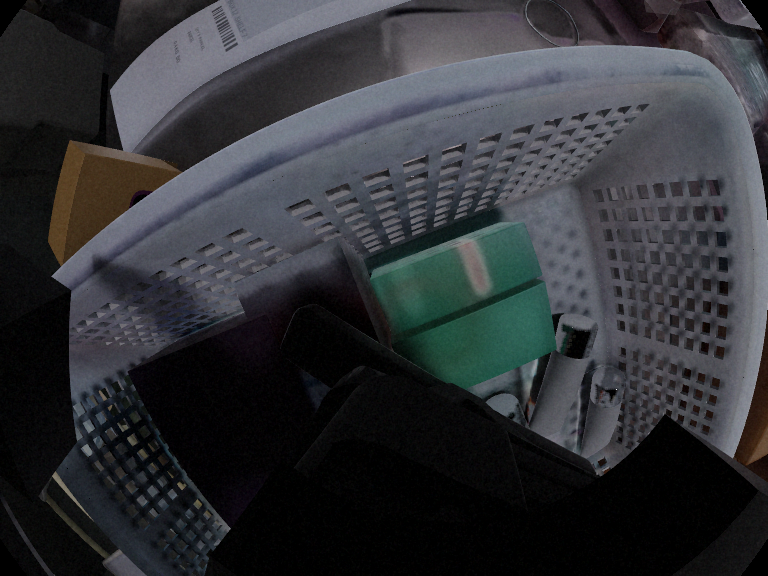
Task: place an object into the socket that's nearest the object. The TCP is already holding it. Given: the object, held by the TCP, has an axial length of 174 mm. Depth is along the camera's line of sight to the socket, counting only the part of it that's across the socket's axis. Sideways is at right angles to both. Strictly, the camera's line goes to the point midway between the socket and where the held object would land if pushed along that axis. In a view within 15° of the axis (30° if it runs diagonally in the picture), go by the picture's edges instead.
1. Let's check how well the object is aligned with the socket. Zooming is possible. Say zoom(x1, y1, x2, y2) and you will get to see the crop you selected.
zoom(40, 50, 440, 450)
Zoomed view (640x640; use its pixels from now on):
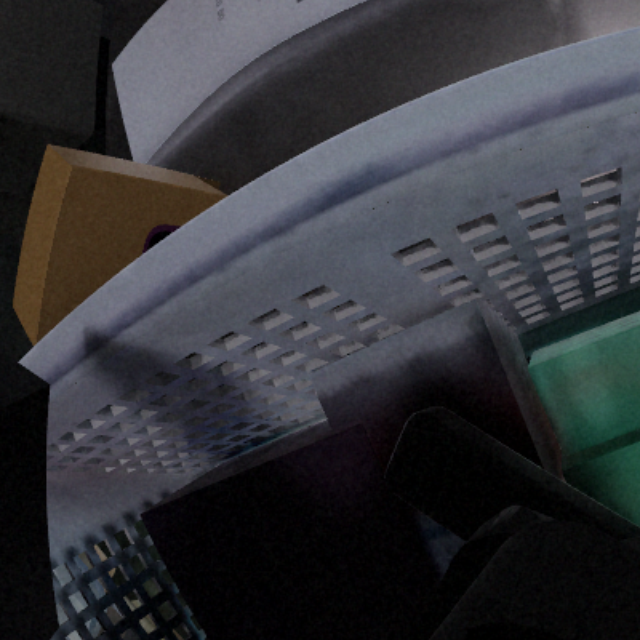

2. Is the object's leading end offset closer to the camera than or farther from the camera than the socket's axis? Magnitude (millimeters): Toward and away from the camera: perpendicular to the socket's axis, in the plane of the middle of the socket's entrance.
3 mm farther

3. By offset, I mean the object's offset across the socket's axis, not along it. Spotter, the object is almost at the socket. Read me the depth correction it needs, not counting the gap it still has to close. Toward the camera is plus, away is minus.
+3 mm

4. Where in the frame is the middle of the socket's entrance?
[163, 265]

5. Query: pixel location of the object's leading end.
[404, 442]

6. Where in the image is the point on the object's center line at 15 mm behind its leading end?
[453, 474]

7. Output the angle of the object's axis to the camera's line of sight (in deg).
71

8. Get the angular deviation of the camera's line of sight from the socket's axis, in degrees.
38

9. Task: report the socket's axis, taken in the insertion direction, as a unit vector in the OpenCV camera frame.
[-0.86, -0.49, 0.15]

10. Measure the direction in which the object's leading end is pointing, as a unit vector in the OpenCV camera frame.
[-0.86, -0.49, 0.16]

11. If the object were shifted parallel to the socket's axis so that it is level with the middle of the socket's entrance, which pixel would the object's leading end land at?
[170, 266]

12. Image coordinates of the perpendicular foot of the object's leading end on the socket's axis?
[397, 445]
